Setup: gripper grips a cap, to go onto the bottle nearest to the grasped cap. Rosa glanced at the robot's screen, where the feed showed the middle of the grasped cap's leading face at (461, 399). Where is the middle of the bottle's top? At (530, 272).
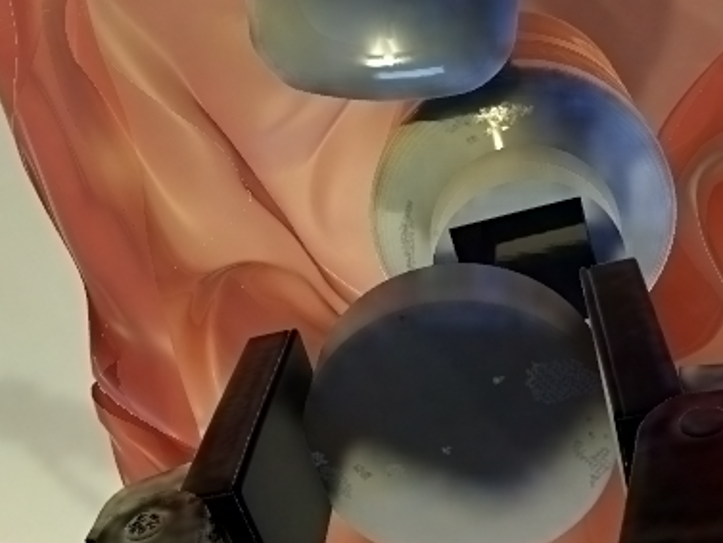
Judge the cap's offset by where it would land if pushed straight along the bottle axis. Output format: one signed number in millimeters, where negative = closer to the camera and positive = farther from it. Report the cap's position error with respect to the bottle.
4.2
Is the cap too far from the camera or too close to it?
Too far from the camera, by 4.2 mm.
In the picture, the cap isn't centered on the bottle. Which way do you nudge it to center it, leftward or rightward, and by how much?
Rightward, 10.7 mm
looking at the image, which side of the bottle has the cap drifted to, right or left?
left
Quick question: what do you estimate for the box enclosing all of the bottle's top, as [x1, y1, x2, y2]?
[432, 179, 628, 358]
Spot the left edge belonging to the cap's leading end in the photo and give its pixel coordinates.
(315, 404)
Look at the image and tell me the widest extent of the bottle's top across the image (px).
198 px
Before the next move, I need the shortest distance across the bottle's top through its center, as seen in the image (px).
177 px
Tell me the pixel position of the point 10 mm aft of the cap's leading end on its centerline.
(460, 441)
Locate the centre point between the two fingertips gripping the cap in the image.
(454, 361)
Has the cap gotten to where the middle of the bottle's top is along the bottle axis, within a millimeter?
No
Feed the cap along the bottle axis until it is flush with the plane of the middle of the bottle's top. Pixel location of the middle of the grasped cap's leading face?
(464, 299)
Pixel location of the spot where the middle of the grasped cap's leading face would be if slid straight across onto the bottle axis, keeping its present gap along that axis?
(541, 368)
